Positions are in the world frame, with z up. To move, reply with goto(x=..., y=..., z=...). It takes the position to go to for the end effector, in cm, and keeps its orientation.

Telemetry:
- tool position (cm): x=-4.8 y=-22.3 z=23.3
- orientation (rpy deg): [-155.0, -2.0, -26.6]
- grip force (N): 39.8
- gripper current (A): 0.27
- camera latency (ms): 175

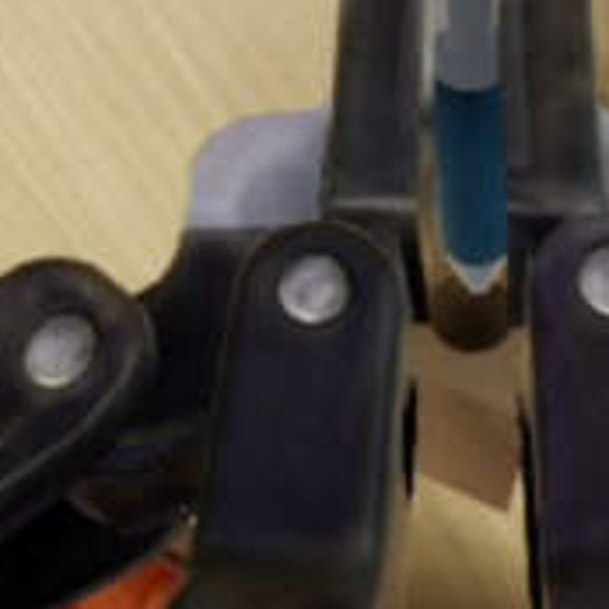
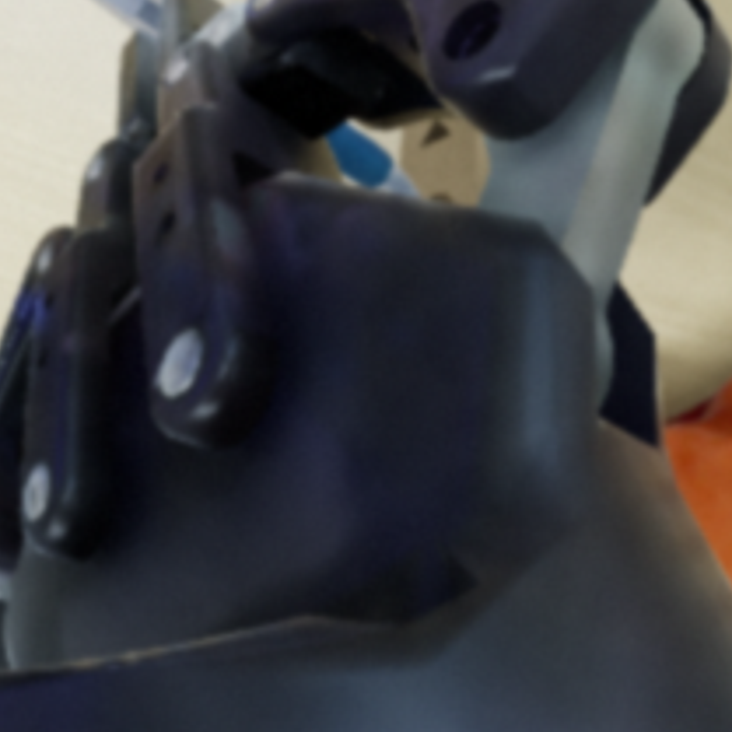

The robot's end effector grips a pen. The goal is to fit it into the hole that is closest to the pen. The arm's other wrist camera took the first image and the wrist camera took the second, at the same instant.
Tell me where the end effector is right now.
x=-4.8 y=-22.3 z=23.3
